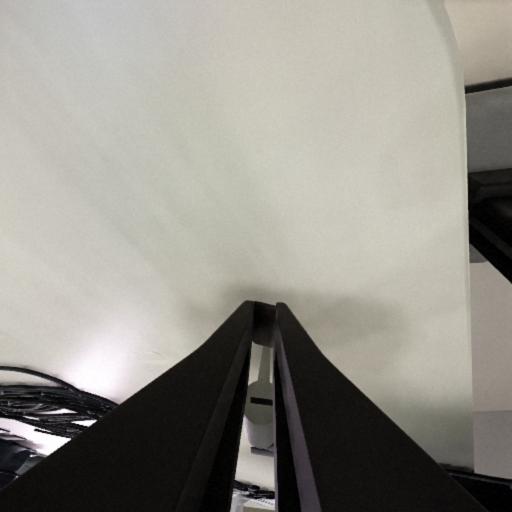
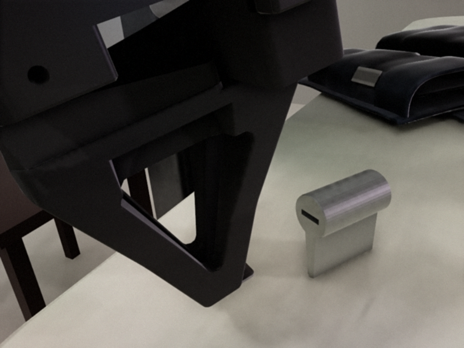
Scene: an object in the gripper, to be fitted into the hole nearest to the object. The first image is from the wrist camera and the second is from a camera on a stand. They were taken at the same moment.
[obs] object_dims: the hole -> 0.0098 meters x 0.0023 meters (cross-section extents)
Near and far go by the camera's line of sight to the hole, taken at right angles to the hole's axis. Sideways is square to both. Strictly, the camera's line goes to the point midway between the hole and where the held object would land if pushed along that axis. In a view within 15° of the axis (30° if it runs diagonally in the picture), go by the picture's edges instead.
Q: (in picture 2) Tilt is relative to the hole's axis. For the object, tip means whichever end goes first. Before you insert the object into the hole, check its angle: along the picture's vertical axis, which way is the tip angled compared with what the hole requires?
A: Up
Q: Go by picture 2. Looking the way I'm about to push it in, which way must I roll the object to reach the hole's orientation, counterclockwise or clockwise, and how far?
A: Counterclockwise, 13°.
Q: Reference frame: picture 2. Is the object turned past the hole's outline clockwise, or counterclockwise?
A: clockwise
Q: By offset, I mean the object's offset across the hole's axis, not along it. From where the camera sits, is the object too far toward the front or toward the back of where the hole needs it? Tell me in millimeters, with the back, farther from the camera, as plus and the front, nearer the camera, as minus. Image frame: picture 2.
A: +5.8 mm
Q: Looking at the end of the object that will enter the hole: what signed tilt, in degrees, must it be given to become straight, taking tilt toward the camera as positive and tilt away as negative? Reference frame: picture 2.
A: -5°
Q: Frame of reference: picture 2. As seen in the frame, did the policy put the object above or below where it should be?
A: Below
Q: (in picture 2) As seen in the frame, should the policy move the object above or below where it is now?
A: Above
